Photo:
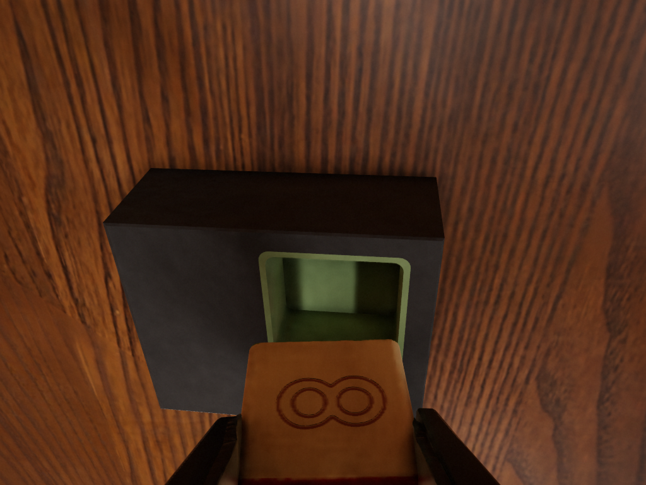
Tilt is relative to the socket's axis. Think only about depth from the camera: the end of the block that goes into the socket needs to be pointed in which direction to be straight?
Toward the camera

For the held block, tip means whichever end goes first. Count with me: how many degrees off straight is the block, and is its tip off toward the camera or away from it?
1.5 degrees, away from the camera.

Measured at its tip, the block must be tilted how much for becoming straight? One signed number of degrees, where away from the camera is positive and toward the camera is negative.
-1.5°

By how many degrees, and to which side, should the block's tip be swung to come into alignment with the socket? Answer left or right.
8.0 degrees, right

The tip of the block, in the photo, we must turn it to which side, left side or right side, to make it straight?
right

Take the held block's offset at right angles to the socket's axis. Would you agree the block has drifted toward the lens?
No

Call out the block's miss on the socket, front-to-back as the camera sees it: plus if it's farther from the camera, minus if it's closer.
+2.6 mm

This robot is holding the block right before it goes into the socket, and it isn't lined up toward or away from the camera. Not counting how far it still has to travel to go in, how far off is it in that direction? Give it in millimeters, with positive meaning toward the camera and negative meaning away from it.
-2.6 mm
